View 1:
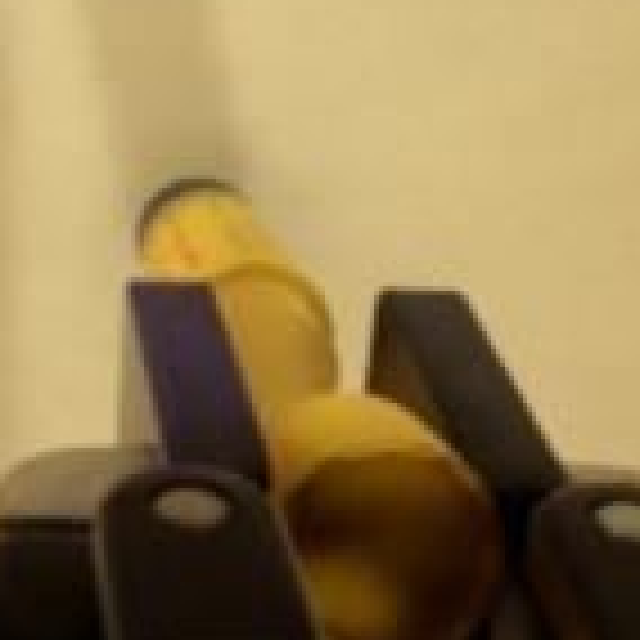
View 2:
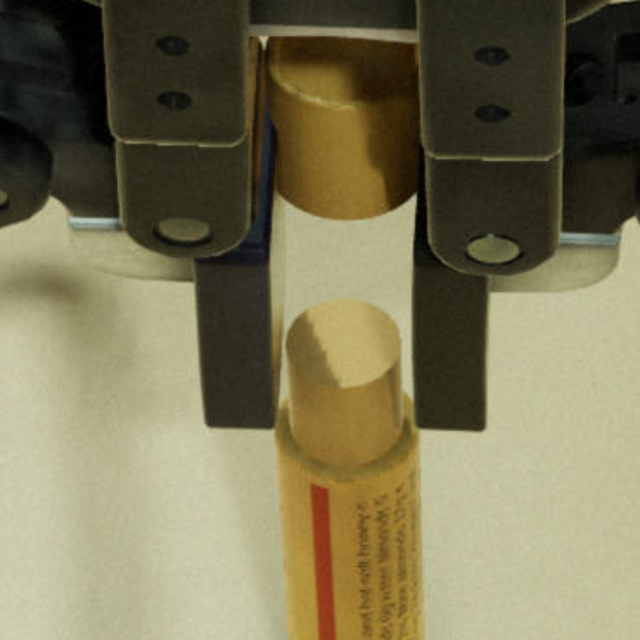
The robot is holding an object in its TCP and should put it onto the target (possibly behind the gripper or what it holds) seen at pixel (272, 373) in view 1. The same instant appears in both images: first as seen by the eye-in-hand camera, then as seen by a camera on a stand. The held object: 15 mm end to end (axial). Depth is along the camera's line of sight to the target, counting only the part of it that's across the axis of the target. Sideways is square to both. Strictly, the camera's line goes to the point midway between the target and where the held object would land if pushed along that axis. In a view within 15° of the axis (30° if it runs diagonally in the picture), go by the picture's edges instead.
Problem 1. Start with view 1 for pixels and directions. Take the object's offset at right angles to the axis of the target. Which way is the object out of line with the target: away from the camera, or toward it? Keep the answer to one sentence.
It is out of line away from the camera.

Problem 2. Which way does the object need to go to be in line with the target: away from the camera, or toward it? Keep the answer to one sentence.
It needs to go toward the camera.

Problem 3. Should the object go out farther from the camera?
No

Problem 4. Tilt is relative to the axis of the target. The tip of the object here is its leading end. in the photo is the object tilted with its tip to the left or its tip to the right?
left

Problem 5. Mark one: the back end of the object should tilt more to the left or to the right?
left

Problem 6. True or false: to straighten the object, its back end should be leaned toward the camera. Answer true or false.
false
